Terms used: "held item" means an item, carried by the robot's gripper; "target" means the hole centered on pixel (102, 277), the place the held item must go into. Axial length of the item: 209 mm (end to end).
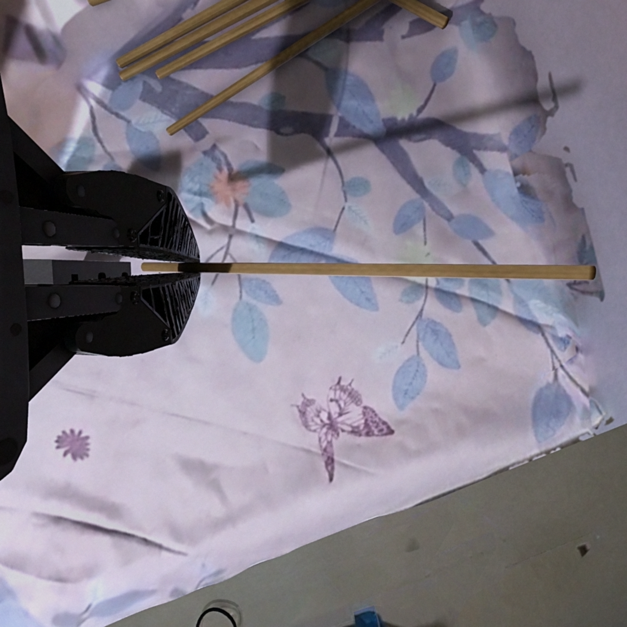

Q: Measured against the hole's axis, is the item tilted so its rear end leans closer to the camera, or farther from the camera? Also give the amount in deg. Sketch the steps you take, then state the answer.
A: Leading end at [143, 267]
50 mm back along its center line: [226, 268]
If it were straight, that would be at [230, 268]
The difference has a component of 3.7 px closer to the camera
At about 0.8 px/mm, that's 3.7 / 0.8 = 4.6 mm
Its rear end leans asin(4.6 / 50) = 5° that way, so its leading end points farther from the camera
=> Closer, 5 degrees
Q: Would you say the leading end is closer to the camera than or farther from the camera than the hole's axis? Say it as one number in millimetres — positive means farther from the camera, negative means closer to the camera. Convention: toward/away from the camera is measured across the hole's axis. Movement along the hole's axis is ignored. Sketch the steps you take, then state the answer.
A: Leading end at [143, 267], hole at [102, 277]
Gap along the axis ≈ 30.9 mm
Pushed straight in, it lands at [93, 266]
Its miss has a component of 8.6 px closer to the camera
Scale that way ≈ 1.32 px/mm
Offset = 8.6 / 1.32 = 6.5 mm
=> -6.5
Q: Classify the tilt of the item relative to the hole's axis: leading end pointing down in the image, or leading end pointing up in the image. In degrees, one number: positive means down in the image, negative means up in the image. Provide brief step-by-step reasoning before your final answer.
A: Leading end at [143, 267]
50 mm back along its center line: [226, 268]
If it were straight, that would be at [230, 268]
The difference has a component of 0.2 px up in the image
At about 1.97 px/mm, that's 0.2 / 1.97 = 0.1 mm
Its rear end leans asin(0.1 / 50) = 0° that way
=> 0
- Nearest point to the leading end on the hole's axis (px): [150, 278]
